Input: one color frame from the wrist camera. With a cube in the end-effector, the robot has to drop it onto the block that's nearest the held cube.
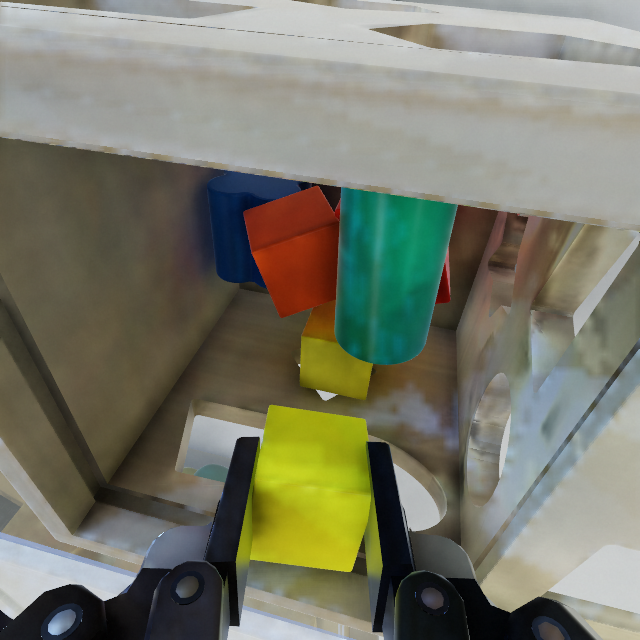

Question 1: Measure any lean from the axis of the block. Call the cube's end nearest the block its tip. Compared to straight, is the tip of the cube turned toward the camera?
No
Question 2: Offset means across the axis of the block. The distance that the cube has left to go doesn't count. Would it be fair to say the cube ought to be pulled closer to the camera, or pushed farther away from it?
pushed
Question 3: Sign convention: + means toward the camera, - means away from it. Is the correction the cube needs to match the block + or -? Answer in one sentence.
The correction is -.
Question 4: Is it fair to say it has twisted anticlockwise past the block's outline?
No
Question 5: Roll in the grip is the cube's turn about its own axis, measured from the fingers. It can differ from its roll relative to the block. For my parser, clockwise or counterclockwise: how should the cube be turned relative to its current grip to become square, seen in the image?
counterclockwise
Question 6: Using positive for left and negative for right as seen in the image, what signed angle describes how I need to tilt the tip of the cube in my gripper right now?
-9°
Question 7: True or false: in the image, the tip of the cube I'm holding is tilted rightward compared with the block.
False
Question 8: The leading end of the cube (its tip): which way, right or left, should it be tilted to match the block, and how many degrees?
Right, 9°
